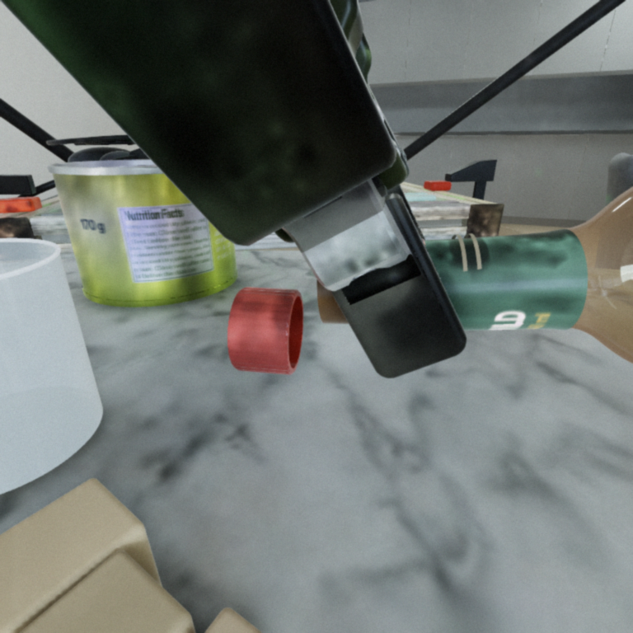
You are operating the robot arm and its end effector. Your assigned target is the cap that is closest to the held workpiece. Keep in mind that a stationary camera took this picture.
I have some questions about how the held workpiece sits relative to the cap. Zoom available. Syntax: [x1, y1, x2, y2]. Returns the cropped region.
[230, 160, 580, 510]
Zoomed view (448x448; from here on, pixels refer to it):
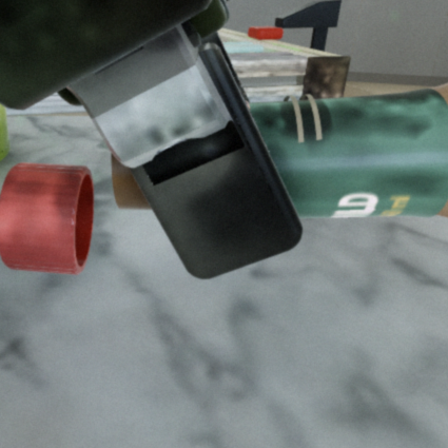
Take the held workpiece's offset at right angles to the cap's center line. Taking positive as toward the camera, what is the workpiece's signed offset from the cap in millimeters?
+1.9 mm
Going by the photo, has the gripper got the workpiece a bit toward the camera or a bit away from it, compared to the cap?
A bit toward the camera, 1.9 mm.
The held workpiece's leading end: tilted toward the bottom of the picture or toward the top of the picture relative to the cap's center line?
down
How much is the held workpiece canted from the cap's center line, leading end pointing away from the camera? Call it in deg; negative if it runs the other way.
+3
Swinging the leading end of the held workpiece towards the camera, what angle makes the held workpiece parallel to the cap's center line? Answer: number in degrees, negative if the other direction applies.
+3
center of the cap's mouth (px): (84, 220)
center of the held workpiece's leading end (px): (118, 164)
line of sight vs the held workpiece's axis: 80 degrees
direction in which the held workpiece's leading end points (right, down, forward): [-0.98, 0.03, 0.18]
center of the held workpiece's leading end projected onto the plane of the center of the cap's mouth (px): (85, 163)
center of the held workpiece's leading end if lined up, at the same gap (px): (116, 222)
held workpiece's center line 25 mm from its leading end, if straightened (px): (239, 170)
